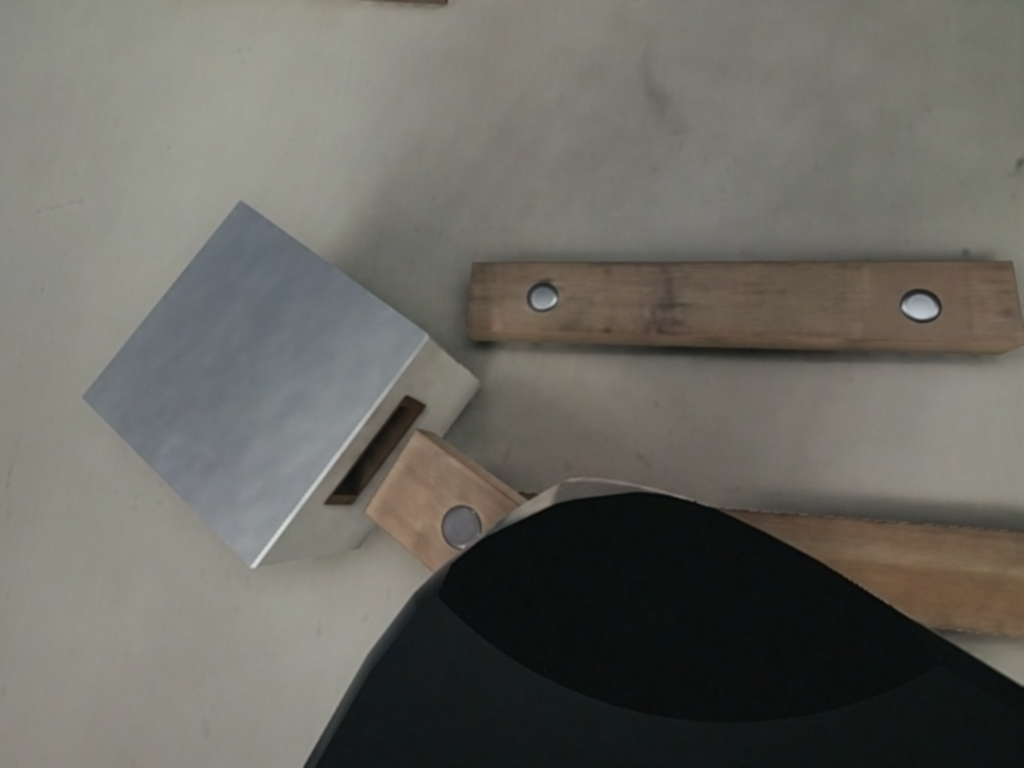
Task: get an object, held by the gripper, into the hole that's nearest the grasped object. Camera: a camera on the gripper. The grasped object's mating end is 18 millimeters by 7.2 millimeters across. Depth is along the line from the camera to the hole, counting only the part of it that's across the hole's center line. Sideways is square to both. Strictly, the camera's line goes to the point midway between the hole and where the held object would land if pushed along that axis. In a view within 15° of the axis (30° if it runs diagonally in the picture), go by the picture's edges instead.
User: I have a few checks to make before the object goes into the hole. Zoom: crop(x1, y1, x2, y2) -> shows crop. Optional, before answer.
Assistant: crop(300, 350, 540, 590)
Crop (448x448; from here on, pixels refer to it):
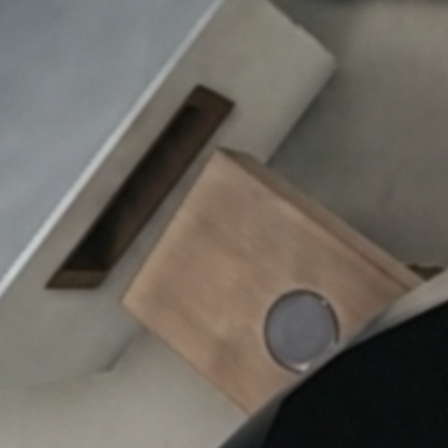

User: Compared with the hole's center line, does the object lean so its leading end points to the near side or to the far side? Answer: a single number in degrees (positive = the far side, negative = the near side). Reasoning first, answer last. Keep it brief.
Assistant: Leading end at [184, 225]
10 mm back along its center line: [260, 284]
If it were straight, that would be at [260, 288]
The difference has a component of 2.3 px to the near side
At about 2.65 px/mm, that's 2.3 / 2.65 = 0.9 mm
Its tail end leans asin(0.9 / 10) = 5° that way, so its leading end points to the far side
So: +5

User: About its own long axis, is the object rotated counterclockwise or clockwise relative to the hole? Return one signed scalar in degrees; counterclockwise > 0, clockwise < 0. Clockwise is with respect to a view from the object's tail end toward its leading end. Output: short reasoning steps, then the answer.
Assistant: Across its leading end, its midline runs from [135, 302] to [232, 148]
Matched to the hole, that would run from [131, 302] to [235, 149]
So it's rolled about 5° counterclockwise
So: +5

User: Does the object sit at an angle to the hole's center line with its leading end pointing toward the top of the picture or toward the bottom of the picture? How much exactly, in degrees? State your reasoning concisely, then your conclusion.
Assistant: Leading end at [184, 225]
10 mm back along its center line: [260, 284]
If it were straight, that would be at [260, 288]
The difference has a component of 3.2 px toward the top of the picture
At about 10.89 px/mm, that's 3.2 / 10.89 = 0.3 mm
Its tail end leans asin(0.3 / 10) = 2° that way, so its leading end points toward the bottom of the picture
So: 2° down
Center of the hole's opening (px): [145, 190]
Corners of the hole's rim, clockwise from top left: [187, 103], [221, 118], [106, 271], [61, 270]
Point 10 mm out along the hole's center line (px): [219, 251]
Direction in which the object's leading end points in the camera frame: [-0.79, -0.50, 0.35]
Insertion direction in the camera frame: [-0.78, -0.56, 0.28]
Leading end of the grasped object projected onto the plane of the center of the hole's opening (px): [144, 192]
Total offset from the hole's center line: 0.2 mm
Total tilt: 5°
